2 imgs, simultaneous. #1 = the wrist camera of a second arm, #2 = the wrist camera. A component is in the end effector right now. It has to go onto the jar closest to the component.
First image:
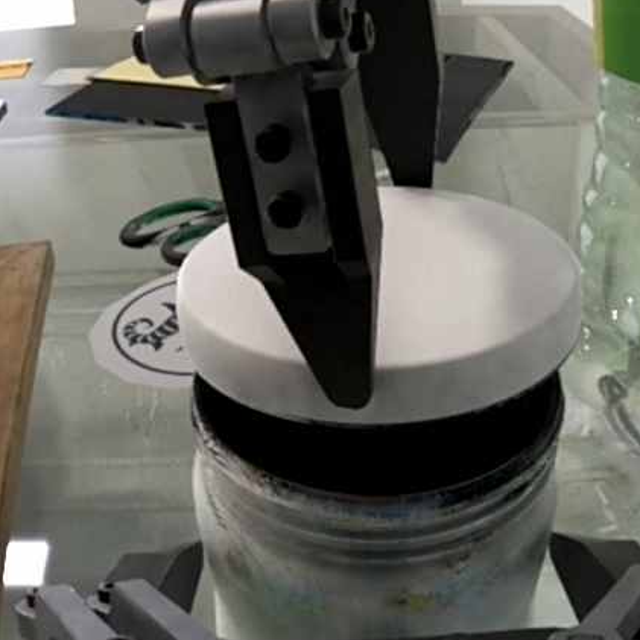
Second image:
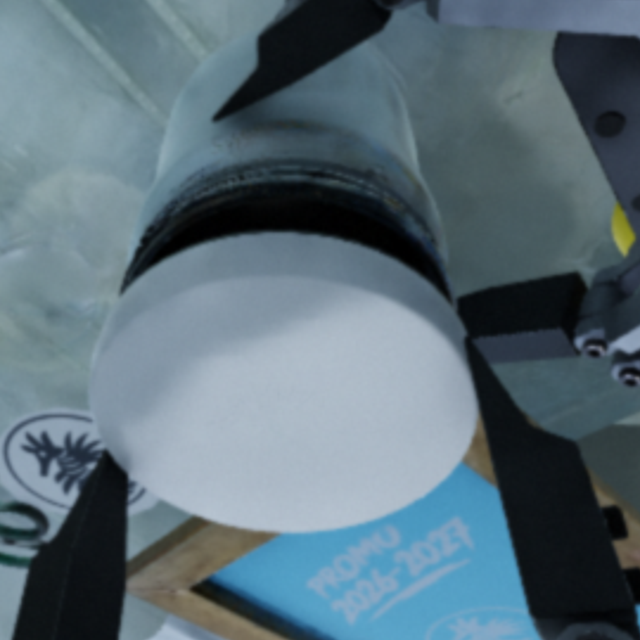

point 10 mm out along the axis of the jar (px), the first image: (377, 334)
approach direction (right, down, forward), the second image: [0.10, -0.69, 0.72]
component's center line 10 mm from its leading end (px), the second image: (275, 422)
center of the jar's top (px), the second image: (281, 350)
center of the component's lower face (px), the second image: (277, 391)
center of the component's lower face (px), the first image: (379, 310)
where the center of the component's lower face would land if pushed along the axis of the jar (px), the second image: (278, 349)
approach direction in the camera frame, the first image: [0.00, 0.88, 0.47]
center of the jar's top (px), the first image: (377, 370)

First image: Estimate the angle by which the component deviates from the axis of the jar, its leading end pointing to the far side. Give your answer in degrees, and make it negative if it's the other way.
-3

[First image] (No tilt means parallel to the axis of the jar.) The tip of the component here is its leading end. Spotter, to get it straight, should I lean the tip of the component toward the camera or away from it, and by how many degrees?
Away from the camera, 3°
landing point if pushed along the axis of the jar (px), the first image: (379, 369)
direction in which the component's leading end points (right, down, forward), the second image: [0.12, -0.73, 0.68]

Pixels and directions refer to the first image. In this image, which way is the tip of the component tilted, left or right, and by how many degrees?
Right, 2 degrees
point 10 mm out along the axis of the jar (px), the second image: (280, 375)
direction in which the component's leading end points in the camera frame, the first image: [0.03, 0.90, 0.43]
